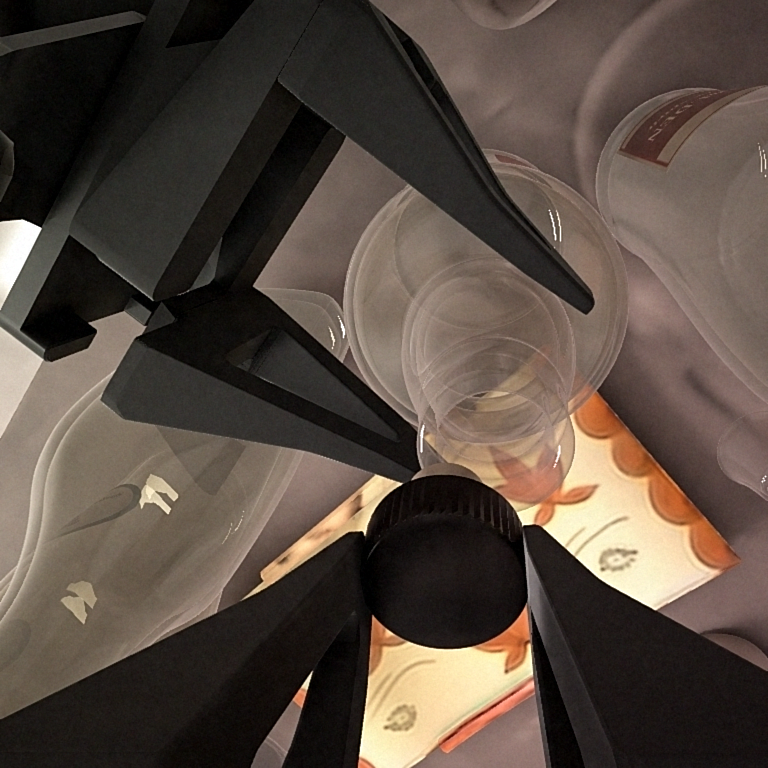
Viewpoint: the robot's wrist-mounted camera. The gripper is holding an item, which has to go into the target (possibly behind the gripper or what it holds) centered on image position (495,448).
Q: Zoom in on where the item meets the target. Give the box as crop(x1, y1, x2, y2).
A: crop(260, 310, 590, 640)
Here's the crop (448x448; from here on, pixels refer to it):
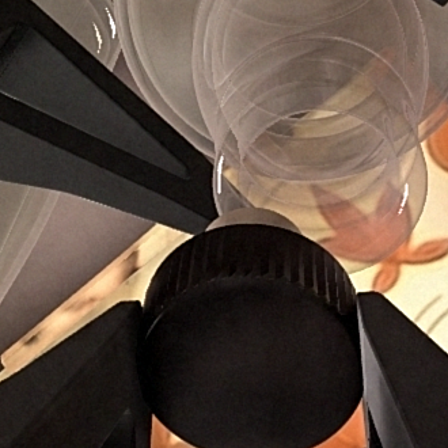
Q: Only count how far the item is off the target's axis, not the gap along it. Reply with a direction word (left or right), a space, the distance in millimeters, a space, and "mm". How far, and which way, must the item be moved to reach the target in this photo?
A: right 9.5 mm
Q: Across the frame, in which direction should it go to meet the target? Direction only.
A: right
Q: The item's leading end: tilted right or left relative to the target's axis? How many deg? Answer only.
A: Left, 0.2 degrees
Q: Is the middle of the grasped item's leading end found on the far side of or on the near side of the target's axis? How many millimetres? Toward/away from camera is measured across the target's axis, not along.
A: Far side, 9.2 mm
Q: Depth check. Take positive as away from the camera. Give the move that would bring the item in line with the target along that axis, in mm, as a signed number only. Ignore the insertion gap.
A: -9.2
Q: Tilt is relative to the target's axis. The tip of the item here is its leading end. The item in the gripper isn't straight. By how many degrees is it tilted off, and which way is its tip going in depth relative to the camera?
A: 4.1°, tip toward the camera
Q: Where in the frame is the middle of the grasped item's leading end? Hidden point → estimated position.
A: [253, 249]
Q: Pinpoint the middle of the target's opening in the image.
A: [319, 187]
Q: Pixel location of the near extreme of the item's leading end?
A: [251, 203]
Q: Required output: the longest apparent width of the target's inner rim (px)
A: 165 px
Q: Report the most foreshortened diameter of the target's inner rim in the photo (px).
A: 147 px
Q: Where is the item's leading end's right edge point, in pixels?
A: [307, 249]
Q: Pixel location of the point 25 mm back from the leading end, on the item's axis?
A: [249, 363]
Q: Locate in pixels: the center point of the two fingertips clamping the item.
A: [251, 340]
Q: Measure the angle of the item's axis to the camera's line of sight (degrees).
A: 33.2 degrees
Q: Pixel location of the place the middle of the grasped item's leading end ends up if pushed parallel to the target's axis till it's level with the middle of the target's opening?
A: [253, 246]
